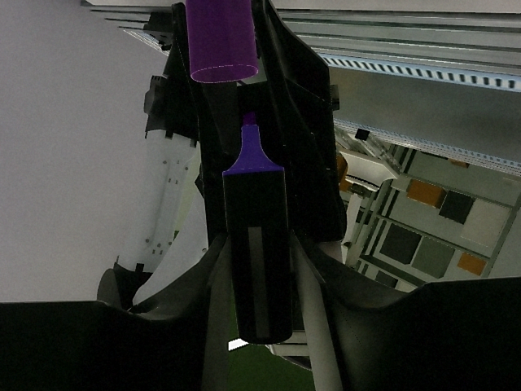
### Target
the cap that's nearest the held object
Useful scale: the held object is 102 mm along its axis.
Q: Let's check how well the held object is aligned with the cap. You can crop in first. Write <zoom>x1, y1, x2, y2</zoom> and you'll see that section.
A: <zoom>160, 50, 310, 200</zoom>
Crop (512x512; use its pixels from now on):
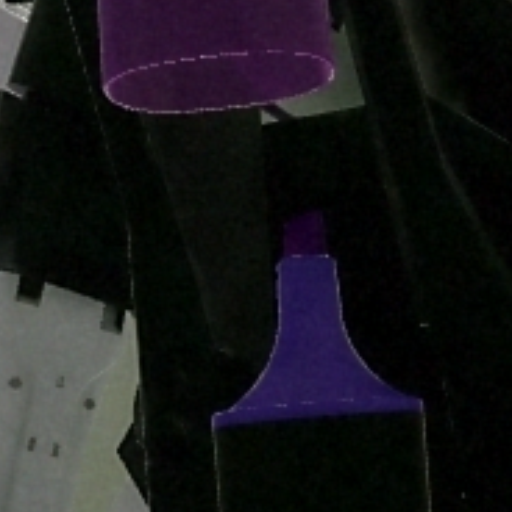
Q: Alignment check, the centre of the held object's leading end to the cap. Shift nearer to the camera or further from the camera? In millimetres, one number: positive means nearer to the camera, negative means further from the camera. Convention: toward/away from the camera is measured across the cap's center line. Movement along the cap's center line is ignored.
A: 16.8
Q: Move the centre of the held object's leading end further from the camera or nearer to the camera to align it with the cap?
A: nearer
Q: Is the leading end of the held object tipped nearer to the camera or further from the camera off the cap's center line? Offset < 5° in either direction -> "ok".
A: ok
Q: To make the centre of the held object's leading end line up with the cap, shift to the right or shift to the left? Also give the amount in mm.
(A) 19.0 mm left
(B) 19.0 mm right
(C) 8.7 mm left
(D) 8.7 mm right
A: C
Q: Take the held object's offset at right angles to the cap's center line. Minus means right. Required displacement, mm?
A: 8.7 mm
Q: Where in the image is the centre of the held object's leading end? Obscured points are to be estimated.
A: (303, 210)
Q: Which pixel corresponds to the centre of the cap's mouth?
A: (220, 83)
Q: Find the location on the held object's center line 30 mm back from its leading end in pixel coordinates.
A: (320, 438)
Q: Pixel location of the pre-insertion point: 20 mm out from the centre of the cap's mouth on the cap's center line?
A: (235, 253)
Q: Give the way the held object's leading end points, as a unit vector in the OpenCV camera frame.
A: [-0.07, -1.00, 0.01]
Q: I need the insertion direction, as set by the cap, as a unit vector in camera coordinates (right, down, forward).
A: [-0.09, -1.00, 0.02]
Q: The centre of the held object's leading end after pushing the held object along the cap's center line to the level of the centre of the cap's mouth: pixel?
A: (295, 128)
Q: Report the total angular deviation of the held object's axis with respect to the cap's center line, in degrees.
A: 1°
